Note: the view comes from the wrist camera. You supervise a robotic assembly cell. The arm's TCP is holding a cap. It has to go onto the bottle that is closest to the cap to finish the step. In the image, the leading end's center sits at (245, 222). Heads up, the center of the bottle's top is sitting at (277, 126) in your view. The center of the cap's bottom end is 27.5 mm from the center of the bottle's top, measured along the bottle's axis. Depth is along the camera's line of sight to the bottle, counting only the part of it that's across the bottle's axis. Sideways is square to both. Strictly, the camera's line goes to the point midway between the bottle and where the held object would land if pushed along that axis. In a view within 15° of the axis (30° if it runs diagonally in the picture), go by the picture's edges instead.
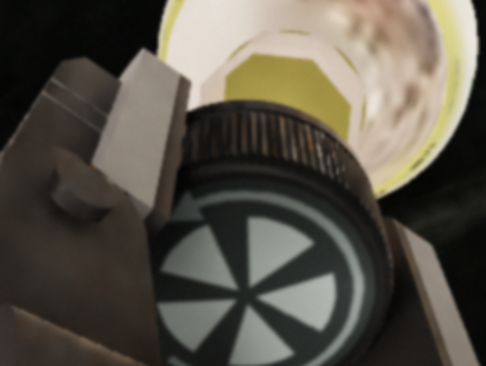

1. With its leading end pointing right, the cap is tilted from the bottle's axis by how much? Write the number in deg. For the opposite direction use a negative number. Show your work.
Leading end at (245, 222)
10 mm back along its center line: (245, 264)
If it were straight, that would be at (229, 254)
The difference has a component of 19.4 px right
At about 9.07 px/mm, that's 19.4 / 9.07 = 2.1 mm
Its tail end leans asin(2.1 / 10) = 12° that way, so its leading end points left
So: -12
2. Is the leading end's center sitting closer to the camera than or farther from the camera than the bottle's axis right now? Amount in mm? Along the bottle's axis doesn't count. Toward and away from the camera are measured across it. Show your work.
Leading end at (245, 222), bottle at (277, 126)
Gap along the axis ≈ 27.5 mm
Pushed straight on, it lands at (277, 155)
Its miss has a component of 26.1 px farther from the camera
Scale that way ≈ 6.38 px/mm
Offset = 26.1 / 6.38 = 4.1 mm
So: Farther, 4.1 mm
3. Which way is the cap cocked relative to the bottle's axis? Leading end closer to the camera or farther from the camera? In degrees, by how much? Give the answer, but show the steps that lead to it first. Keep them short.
Leading end at (245, 222)
10 mm back along its center line: (245, 264)
If it were straight, that would be at (229, 254)
The difference has a component of 2.5 px farther from the camera
At about 8.12 px/mm, that's 2.5 / 8.12 = 0.3 mm
Its tail end leans asin(0.3 / 10) = 2° that way, so its leading end points closer to the camera
So: Closer, 2°
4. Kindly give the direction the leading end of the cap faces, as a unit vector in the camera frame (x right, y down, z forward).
[-0.02, -0.38, 0.92]
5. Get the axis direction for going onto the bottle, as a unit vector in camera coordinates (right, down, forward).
[0.16, -0.27, 0.95]
